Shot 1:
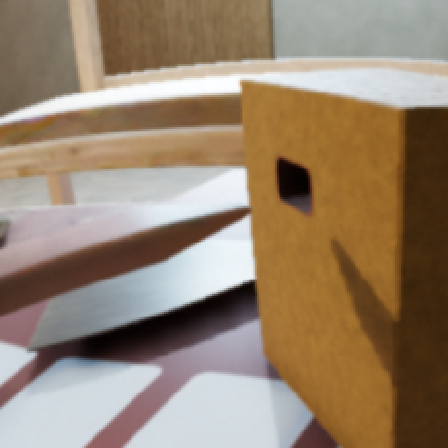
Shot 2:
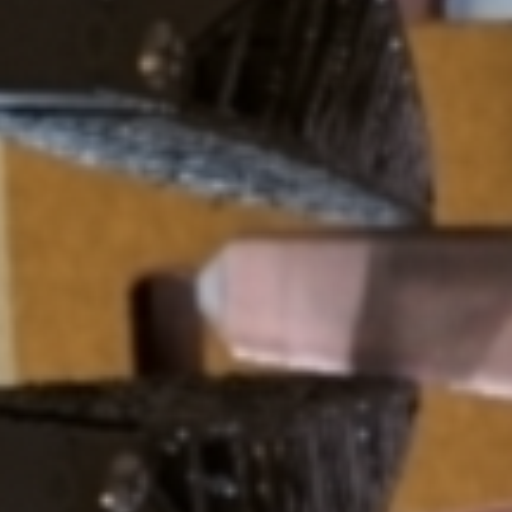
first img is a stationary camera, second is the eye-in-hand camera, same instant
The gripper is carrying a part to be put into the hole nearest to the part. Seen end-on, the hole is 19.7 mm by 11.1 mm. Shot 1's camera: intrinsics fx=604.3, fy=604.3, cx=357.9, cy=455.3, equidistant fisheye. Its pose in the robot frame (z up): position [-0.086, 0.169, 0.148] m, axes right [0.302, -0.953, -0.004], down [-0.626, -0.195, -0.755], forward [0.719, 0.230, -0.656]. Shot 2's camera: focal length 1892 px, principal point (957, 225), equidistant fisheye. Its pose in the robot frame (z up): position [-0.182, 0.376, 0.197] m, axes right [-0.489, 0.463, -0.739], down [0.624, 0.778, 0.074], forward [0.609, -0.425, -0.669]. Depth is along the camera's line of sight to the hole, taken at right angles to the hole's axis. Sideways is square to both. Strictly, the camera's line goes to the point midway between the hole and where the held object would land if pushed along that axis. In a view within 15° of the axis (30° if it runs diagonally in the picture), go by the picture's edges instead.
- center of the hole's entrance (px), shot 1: (292, 184)
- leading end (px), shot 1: (249, 208)
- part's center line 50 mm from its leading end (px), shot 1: (18, 275)
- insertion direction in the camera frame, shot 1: [0.87, -0.32, 0.37]
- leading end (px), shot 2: (201, 289)
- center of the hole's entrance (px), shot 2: (167, 339)
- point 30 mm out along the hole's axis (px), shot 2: (238, 368)
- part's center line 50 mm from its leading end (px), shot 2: (341, 298)
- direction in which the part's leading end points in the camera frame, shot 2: [-0.67, 0.01, 0.74]
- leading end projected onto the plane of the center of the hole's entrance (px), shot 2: (170, 279)
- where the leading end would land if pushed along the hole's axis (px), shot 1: (309, 196)

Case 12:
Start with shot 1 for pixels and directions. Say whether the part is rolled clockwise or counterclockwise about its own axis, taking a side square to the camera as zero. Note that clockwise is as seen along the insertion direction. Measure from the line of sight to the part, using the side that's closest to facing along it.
clockwise

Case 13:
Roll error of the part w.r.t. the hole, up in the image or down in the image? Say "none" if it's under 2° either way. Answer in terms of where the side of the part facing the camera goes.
down

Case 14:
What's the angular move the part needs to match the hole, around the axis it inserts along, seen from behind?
5 degrees counterclockwise

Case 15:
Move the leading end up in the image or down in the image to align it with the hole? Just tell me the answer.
up

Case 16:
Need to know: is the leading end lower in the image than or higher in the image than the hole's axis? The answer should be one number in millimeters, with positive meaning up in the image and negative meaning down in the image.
-3.5

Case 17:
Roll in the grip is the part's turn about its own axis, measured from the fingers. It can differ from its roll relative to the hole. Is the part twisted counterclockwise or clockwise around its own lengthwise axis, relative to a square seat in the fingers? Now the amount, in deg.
counterclockwise, 4°

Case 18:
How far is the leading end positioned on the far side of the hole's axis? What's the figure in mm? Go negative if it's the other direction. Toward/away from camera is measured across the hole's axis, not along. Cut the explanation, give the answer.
-8.2

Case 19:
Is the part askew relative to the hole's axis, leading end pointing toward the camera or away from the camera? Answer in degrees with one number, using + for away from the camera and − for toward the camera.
5

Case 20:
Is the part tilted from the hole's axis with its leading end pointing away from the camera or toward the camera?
away
